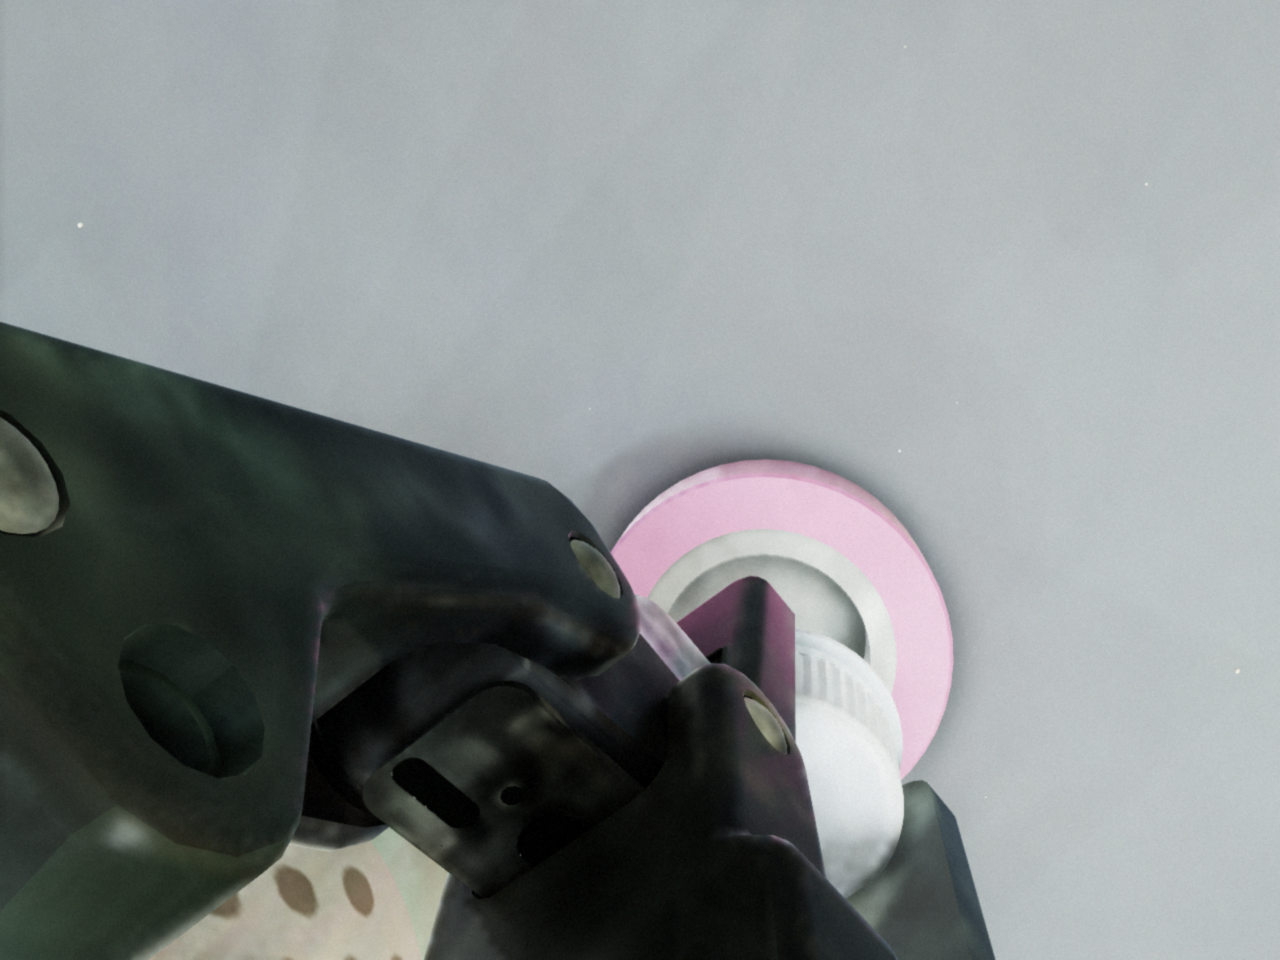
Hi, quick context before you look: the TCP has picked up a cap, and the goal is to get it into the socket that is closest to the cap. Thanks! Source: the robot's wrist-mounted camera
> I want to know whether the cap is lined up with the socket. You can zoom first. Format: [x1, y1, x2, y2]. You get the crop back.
[500, 380, 960, 840]
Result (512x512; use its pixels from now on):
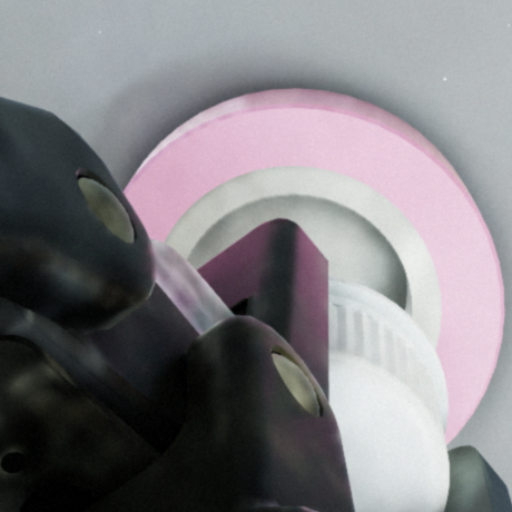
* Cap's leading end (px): [310, 398]
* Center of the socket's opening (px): [293, 309]
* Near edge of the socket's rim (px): [296, 193]
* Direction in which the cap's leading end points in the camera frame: [0.11, -0.26, 0.96]
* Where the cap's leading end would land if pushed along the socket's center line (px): [310, 310]

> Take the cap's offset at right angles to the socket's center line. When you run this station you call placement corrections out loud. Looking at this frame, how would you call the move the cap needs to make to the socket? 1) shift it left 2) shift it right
1

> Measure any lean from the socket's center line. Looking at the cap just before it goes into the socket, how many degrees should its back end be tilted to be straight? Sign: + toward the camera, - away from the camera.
+7°
